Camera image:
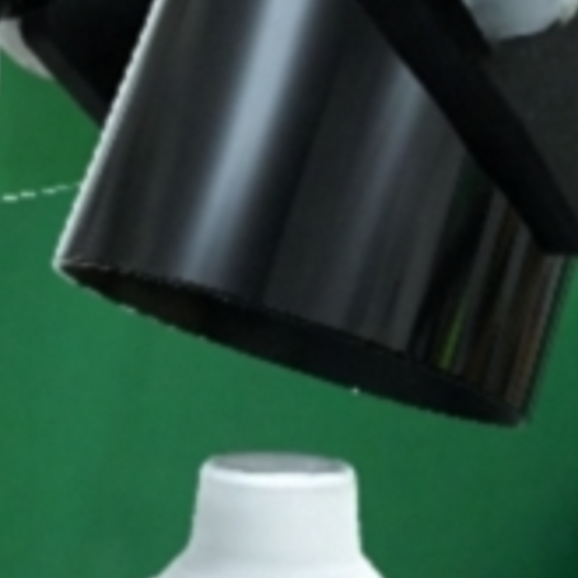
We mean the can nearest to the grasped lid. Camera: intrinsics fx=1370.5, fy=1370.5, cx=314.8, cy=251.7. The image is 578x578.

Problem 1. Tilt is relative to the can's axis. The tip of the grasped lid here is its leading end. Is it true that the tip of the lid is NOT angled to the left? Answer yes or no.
no
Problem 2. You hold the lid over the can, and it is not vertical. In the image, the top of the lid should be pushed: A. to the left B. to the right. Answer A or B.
A
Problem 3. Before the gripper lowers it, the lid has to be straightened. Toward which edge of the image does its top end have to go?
Left
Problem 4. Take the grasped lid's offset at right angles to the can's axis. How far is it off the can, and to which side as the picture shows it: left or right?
0.6 mm to the right
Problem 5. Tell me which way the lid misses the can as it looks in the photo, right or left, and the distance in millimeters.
Right, 0.6 millimeters
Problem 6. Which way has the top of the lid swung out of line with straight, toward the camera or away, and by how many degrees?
Away from the camera, 10°
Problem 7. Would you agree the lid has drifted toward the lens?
No
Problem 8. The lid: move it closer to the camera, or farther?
Closer
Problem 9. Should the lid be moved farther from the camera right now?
No
